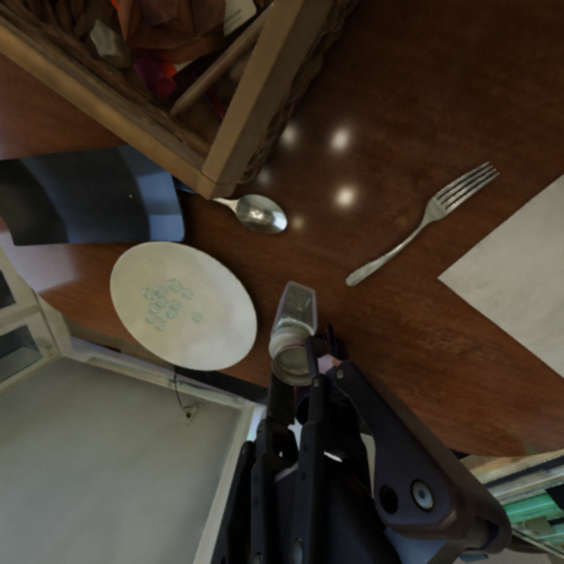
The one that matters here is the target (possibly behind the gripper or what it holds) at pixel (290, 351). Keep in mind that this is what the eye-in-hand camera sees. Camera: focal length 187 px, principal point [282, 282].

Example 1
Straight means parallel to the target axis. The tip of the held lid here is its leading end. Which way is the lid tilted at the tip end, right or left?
Left
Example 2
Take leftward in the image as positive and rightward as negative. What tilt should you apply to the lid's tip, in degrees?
-3°
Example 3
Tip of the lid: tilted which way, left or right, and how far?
3° to the left
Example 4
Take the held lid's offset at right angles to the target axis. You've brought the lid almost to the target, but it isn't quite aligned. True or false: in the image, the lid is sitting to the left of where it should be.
False
